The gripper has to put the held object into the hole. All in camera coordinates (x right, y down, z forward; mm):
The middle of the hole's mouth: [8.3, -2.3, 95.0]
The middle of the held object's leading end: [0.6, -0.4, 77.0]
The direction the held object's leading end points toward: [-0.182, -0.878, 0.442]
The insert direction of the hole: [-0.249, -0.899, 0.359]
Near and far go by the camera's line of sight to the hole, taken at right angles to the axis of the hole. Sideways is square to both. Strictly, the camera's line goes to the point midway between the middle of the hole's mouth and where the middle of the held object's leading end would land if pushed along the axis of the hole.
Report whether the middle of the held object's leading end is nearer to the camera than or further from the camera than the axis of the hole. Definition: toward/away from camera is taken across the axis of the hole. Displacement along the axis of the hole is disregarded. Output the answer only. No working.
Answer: Nearer
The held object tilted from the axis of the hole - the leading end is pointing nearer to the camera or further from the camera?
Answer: Further
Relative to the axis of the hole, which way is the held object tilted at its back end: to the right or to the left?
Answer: Left
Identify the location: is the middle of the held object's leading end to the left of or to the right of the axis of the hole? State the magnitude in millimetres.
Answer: 6.9 mm left
